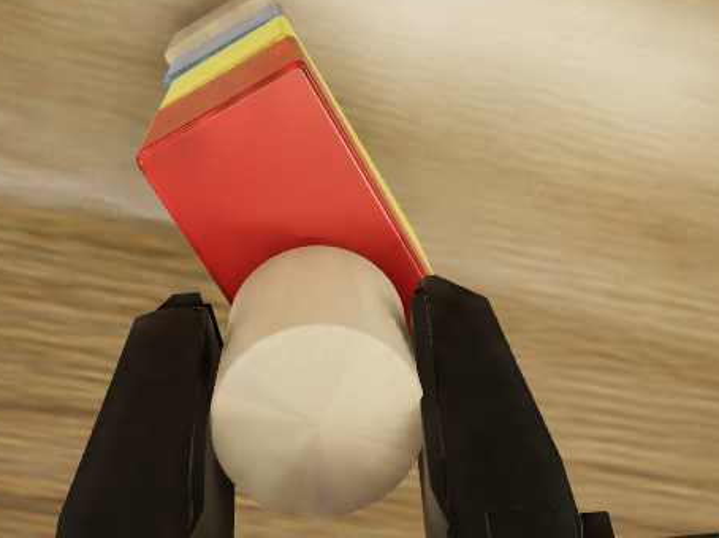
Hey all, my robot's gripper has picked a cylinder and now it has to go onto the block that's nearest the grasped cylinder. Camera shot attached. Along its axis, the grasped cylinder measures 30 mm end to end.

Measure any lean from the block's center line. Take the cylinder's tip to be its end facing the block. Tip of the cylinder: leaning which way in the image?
Right
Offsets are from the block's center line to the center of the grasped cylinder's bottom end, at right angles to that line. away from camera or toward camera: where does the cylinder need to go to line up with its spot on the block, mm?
toward camera, 10.3 mm
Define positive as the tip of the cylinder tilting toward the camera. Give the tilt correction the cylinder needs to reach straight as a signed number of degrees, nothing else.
2
